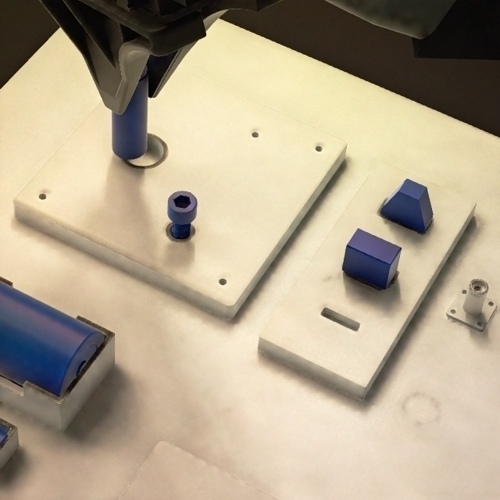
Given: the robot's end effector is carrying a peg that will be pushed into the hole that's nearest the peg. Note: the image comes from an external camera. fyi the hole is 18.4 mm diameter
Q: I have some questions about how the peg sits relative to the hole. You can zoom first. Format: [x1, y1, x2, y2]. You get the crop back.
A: [70, 90, 180, 200]
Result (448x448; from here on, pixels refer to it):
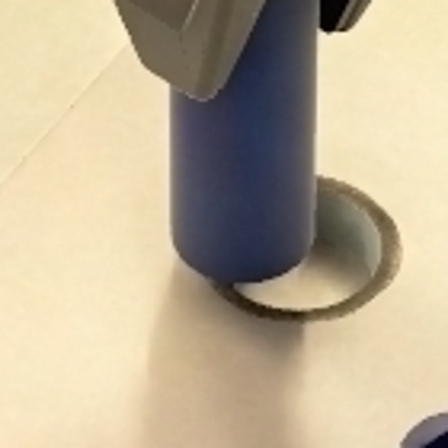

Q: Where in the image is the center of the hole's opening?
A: (297, 248)

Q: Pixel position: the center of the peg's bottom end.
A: (242, 233)

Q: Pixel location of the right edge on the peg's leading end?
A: (314, 234)

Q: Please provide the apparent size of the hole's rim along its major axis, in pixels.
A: 170 px

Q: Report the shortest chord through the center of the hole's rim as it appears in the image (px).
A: 124 px

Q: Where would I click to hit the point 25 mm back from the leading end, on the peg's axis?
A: (243, 76)

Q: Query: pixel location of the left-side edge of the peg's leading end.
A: (170, 232)

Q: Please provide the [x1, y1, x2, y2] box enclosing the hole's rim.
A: [212, 186, 382, 310]

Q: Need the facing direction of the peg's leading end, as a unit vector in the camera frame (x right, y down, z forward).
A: [-0.07, 0.61, 0.79]

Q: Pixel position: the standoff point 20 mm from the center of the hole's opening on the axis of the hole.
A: (299, 123)

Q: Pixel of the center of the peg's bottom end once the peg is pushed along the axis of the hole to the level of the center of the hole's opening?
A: (242, 262)

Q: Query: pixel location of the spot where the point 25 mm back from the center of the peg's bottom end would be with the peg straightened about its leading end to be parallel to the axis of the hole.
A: (243, 74)

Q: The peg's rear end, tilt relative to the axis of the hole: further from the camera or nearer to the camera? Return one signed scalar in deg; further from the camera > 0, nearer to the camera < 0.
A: -1

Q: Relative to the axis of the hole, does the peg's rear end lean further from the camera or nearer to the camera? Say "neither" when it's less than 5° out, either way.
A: neither

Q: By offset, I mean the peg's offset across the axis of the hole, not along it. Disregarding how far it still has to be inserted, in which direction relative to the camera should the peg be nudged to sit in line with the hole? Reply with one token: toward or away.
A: away

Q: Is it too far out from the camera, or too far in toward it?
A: Too far in toward the camera, 2.3 mm.

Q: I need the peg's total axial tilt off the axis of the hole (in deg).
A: 1°

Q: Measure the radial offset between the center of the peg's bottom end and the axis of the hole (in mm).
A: 6.5 mm
